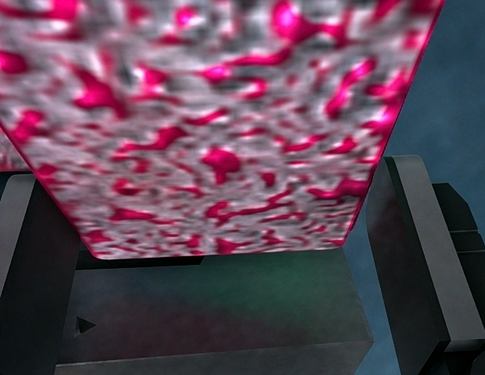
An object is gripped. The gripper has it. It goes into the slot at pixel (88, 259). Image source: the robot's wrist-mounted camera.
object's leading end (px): (226, 247)
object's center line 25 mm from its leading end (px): (220, 198)
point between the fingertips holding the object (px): (219, 200)
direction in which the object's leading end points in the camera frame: [0.01, 0.49, 0.87]
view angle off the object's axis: 22.9°
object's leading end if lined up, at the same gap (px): (83, 227)
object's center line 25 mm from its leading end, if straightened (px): (238, 173)
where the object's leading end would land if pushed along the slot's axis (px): (221, 277)
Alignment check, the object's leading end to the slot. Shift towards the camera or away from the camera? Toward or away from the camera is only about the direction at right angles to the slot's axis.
away
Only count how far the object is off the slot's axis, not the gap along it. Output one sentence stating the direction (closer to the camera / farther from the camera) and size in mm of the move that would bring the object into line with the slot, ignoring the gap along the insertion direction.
Move it 7 mm farther from the camera.
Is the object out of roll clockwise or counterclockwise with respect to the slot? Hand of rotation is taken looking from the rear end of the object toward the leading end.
clockwise
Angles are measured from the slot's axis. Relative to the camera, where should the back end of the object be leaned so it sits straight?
Away from the camera
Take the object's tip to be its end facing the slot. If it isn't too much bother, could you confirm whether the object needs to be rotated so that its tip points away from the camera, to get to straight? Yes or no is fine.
No
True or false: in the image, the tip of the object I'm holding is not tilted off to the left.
True
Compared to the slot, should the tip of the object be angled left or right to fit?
Left.
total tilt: 17.4°
